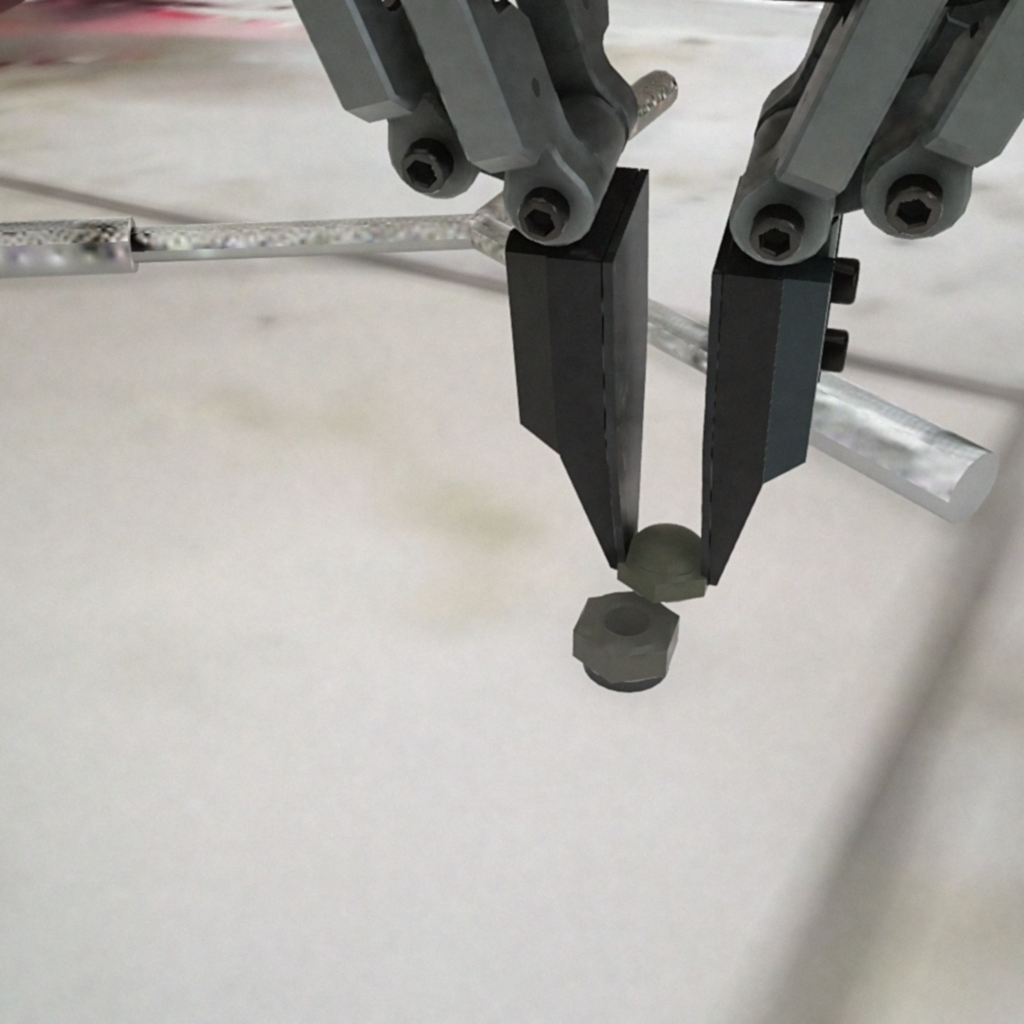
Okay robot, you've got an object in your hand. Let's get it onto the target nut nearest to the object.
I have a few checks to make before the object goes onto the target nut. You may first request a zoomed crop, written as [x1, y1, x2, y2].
[530, 460, 800, 730]
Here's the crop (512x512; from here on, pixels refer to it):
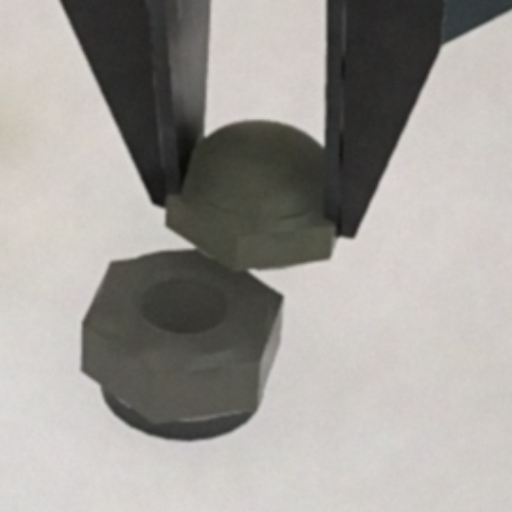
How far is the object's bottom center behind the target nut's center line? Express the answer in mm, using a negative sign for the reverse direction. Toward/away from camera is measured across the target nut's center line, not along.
+6
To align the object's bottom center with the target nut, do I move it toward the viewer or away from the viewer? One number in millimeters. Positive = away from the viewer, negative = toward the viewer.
-6
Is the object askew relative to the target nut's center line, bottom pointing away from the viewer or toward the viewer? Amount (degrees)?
0°
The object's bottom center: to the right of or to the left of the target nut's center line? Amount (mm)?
5 mm right
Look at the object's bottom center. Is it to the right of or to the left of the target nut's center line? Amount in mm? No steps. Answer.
5 mm right
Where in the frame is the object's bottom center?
[257, 223]
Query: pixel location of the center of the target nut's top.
[185, 300]
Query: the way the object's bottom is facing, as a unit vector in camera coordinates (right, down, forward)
[0.01, 0.83, 0.56]
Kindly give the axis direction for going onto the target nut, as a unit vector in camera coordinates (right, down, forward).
[0.01, 0.83, 0.56]
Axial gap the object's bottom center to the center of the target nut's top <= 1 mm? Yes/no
No
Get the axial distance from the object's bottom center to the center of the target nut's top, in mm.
3
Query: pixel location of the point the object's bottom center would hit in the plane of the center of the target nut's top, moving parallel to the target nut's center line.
[254, 253]
